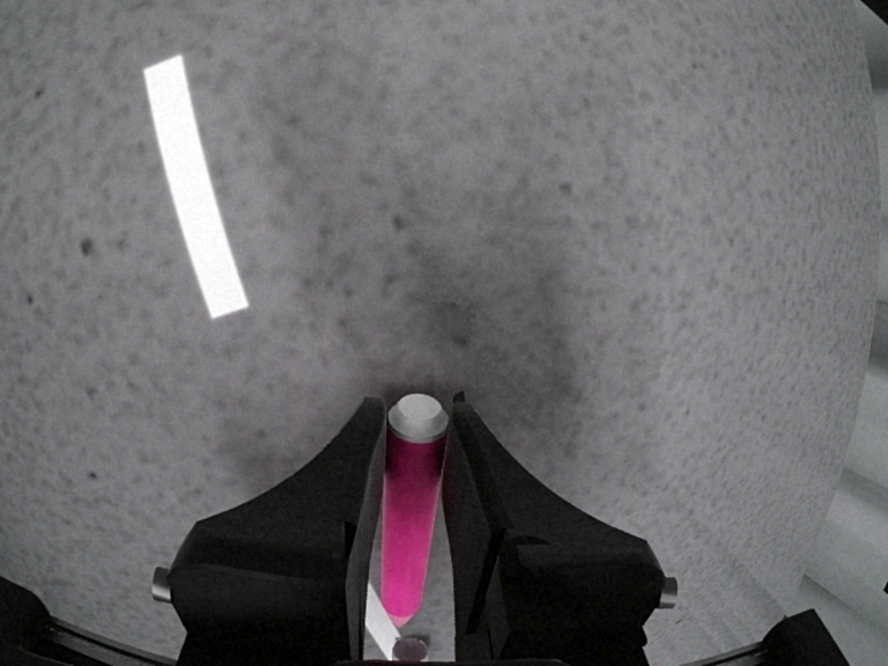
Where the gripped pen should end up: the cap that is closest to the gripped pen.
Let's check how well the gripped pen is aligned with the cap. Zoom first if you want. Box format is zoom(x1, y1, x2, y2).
zoom(320, 526, 460, 666)
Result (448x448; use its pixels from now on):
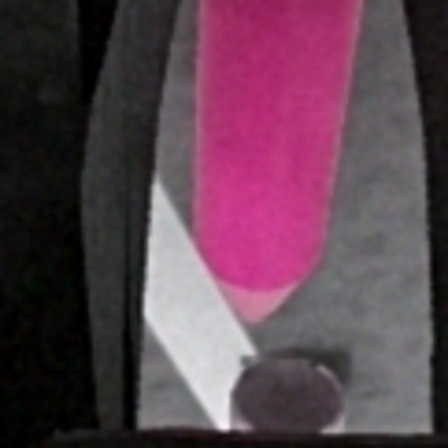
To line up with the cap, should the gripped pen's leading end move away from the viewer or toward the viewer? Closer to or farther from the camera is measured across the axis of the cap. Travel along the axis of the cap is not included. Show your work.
Leading end at (252, 314), cap at (288, 399)
Gap along the axis ≈ 16.9 mm
Pushed straight in, it lands at (248, 382)
Its miss has a component of 14.2 px away from the viewer
Scale that way ≈ 5.51 px/mm
Offset = 14.2 / 5.51 = 2.6 mm
=> Toward
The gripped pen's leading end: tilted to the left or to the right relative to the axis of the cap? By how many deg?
1° left
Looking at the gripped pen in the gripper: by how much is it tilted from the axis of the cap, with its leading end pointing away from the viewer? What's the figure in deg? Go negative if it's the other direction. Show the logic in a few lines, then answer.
If it were straight, the gripped pen would be seen about 37° from end-on
It's seen about 26° from end-on
Its back end leans 37 - 26 = 11° toward the viewer, so its leading end points away from the viewer
=> 11
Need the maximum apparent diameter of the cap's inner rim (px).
104
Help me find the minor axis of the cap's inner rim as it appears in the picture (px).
79
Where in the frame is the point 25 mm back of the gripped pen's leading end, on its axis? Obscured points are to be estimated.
(259, 229)
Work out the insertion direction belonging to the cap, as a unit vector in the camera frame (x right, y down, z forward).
[-0.09, 0.96, 0.28]
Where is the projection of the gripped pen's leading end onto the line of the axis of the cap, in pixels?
(293, 332)
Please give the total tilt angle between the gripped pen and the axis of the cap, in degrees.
12
